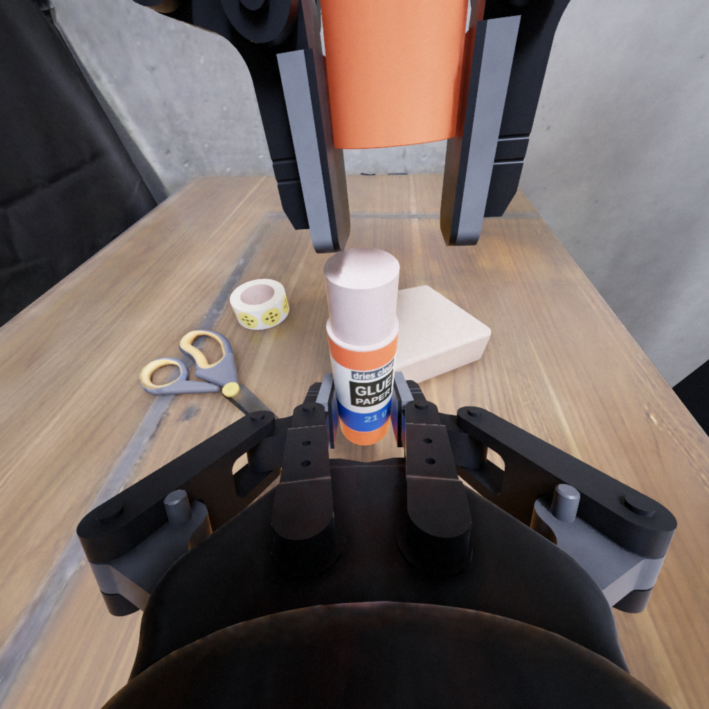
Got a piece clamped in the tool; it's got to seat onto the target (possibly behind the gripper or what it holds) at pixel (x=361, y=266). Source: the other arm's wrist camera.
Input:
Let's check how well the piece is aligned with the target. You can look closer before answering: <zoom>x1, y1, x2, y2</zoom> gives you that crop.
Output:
<zoom>190, 0, 600, 410</zoom>
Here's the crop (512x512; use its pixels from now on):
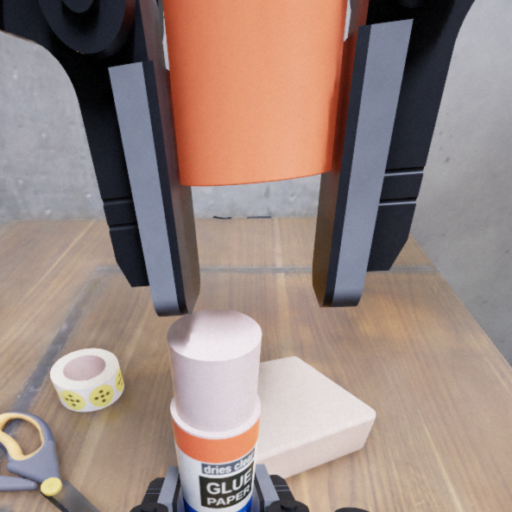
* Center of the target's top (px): (214, 332)
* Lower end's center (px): (253, 176)
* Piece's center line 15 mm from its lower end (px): (253, 59)
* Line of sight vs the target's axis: 59 degrees
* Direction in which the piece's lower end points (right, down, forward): [0.08, 0.77, 0.63]
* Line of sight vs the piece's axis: 86 degrees
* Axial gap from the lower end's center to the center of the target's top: 32 mm
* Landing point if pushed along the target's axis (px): (245, 333)
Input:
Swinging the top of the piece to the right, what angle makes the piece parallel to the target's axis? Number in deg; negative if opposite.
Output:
3
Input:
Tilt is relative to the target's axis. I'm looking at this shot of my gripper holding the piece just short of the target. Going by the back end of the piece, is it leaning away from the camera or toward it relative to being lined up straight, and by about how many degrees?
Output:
Away from the camera, 9°
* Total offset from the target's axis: 8 mm
